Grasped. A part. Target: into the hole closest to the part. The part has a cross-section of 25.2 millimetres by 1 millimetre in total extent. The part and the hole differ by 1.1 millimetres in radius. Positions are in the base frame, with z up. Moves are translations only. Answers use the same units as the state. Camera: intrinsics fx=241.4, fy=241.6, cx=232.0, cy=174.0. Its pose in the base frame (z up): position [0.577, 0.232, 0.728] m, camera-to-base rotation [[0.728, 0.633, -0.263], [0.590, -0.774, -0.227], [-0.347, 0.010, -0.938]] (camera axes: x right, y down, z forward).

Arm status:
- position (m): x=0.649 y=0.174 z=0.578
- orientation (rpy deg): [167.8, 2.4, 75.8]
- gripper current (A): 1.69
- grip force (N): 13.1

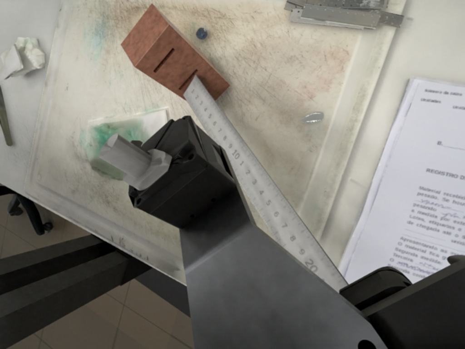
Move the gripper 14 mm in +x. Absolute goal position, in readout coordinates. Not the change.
x=0.663 y=0.174 z=0.578
